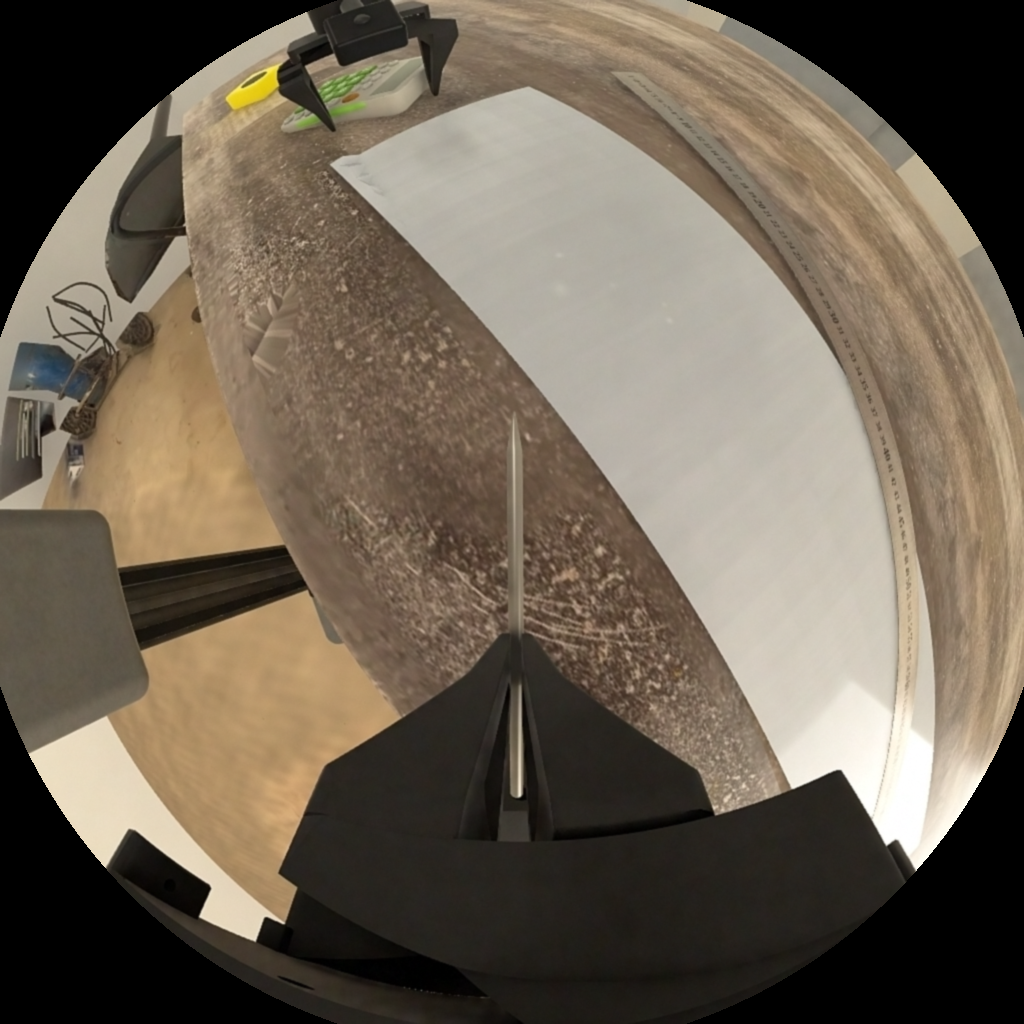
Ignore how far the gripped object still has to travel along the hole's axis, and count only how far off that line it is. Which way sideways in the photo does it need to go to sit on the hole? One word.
right
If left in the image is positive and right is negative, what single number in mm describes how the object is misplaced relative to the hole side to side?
+1.9 mm
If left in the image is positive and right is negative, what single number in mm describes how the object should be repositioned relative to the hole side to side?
-1.9 mm
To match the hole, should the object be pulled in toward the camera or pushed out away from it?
Pushed out
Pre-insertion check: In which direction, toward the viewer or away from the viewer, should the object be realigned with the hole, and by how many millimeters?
Away from the viewer, 6.7 mm
